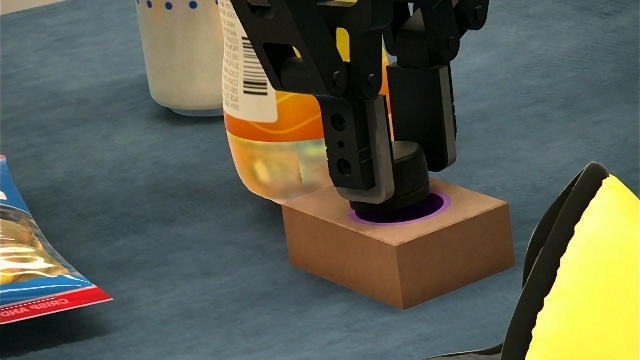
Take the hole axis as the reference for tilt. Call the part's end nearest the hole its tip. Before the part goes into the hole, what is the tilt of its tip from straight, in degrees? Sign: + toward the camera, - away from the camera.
+3°
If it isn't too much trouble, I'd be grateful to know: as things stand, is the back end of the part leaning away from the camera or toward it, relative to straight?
Away
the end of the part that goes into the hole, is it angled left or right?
right
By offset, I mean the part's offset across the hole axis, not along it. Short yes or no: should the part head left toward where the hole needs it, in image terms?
No
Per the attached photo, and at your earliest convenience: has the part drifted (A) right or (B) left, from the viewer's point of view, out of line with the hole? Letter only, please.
B
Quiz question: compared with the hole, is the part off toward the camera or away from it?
Away from it
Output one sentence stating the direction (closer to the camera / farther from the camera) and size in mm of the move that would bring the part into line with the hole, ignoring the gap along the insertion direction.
Move it 4 mm closer to the camera.
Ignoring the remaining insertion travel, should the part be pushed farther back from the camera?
No.
